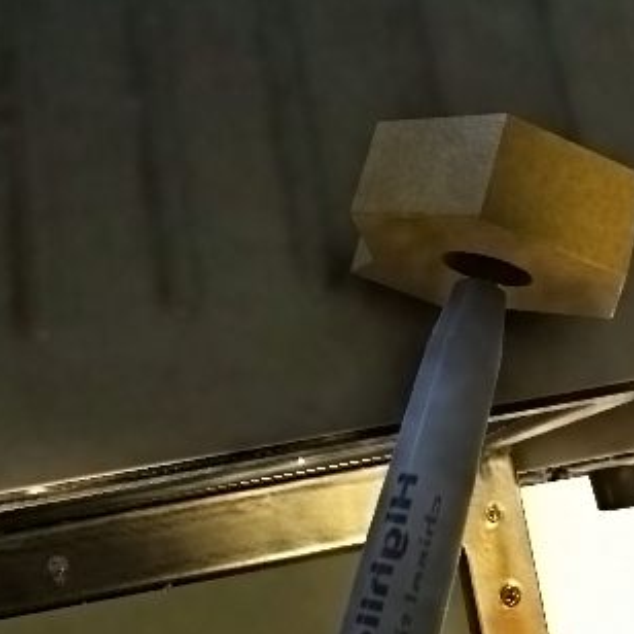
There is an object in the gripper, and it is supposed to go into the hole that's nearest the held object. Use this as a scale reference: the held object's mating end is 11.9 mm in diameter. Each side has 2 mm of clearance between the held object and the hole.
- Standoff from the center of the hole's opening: 3 mm

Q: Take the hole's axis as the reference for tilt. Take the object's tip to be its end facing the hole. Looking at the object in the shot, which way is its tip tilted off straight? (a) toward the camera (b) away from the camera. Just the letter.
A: b

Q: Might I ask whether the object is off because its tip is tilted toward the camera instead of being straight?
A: No
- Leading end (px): (480, 290)
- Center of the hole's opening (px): (486, 269)
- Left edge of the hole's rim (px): (440, 257)

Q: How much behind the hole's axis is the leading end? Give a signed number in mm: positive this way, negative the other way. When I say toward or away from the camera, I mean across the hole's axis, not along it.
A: 2
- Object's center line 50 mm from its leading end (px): (402, 584)
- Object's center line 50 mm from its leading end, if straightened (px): (401, 589)
